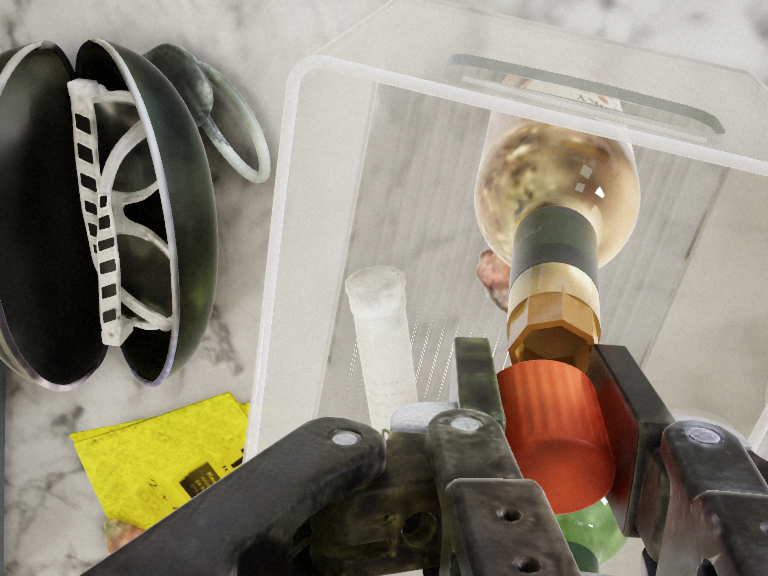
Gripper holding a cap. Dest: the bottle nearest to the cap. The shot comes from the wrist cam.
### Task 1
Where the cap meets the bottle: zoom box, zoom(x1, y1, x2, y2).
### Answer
zoom(330, 230, 630, 530)
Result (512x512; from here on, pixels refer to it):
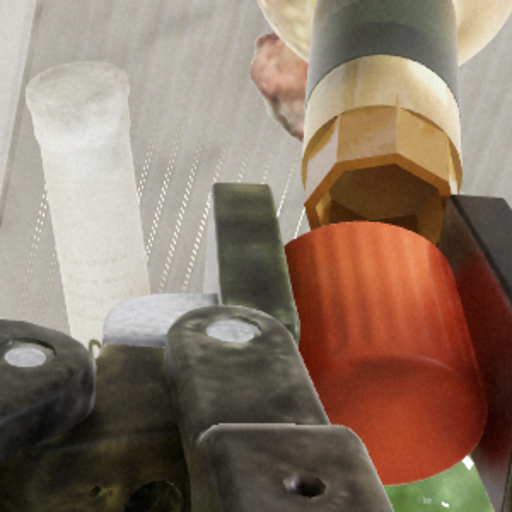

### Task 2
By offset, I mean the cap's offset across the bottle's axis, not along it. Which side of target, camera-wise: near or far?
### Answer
Far.

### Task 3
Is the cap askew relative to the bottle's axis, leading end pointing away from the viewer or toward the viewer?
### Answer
toward

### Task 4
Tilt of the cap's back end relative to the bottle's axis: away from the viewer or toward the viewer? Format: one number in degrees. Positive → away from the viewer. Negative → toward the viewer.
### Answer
+11

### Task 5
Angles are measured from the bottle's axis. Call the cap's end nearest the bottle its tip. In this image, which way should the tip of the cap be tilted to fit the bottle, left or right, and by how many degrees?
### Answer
Right, 9 degrees

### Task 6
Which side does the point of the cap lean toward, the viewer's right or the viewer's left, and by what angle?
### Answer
The viewer's left, 9°

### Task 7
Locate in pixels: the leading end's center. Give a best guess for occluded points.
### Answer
[355, 289]

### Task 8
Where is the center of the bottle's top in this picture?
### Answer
[380, 218]

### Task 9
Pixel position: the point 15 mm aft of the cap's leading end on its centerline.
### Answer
[372, 390]

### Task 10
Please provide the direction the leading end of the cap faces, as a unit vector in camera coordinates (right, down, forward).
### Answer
[0.02, -0.62, 0.78]

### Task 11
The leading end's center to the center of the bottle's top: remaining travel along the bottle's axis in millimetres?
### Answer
9.3 mm

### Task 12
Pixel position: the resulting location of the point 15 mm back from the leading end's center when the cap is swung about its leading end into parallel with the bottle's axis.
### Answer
[351, 371]

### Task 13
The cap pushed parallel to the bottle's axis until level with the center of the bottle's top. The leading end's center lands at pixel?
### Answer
[357, 245]
